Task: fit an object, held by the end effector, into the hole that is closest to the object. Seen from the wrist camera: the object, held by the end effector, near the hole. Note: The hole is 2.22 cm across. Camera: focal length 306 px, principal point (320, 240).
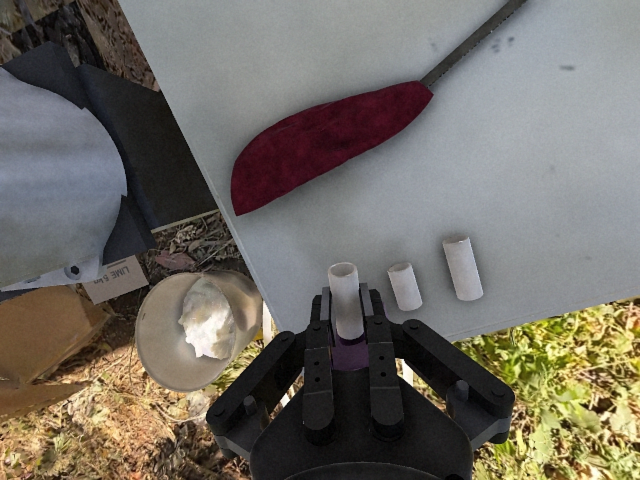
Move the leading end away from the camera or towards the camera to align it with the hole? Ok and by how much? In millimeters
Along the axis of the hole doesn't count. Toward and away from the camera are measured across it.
Away, 1.6 mm
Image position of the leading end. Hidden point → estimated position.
(350, 329)
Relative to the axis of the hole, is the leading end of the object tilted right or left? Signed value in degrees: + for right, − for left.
-9
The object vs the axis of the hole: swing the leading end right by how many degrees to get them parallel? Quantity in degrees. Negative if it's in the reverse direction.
9
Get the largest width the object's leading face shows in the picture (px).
27 px
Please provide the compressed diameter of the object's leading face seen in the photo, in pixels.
18 px
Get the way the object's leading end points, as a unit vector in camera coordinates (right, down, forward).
[0.15, 0.90, 0.41]
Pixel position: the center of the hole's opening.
(353, 336)
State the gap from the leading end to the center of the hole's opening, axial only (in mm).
6.5 mm
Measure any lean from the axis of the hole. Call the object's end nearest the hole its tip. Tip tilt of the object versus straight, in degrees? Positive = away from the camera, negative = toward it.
+13°
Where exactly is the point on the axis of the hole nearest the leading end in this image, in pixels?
(351, 328)
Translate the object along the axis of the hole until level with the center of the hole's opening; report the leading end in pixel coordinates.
(353, 337)
